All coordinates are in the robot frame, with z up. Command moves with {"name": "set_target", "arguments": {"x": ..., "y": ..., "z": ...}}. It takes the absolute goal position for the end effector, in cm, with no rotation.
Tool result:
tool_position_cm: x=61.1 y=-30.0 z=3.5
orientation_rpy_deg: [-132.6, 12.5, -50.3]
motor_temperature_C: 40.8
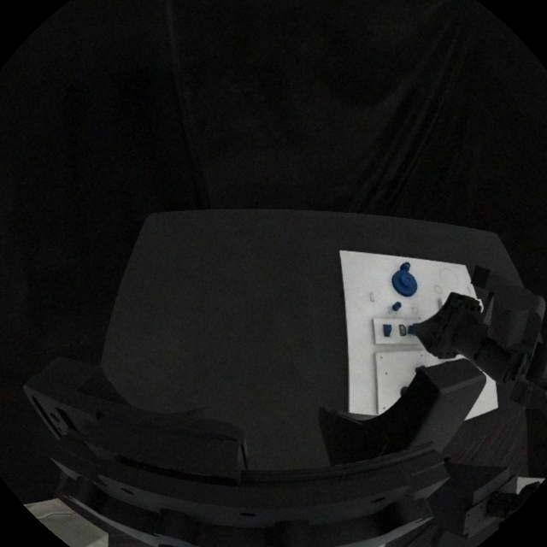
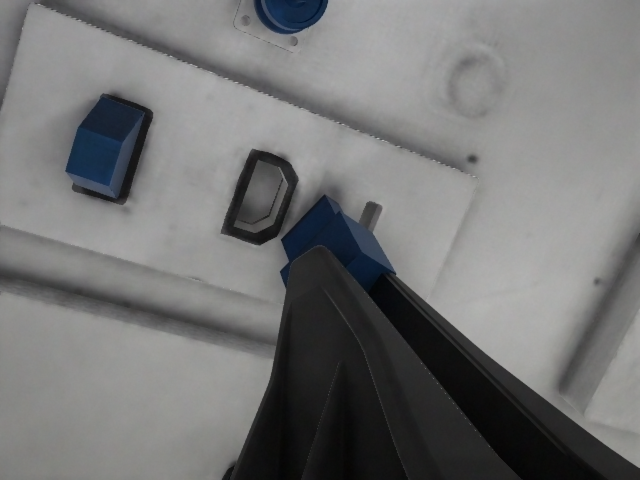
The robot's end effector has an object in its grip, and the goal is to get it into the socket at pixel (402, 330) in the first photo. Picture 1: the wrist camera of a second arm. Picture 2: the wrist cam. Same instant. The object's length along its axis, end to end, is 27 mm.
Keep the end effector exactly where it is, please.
{"name": "set_target", "arguments": {"x": 61.1, "y": -30.0, "z": 3.5}}
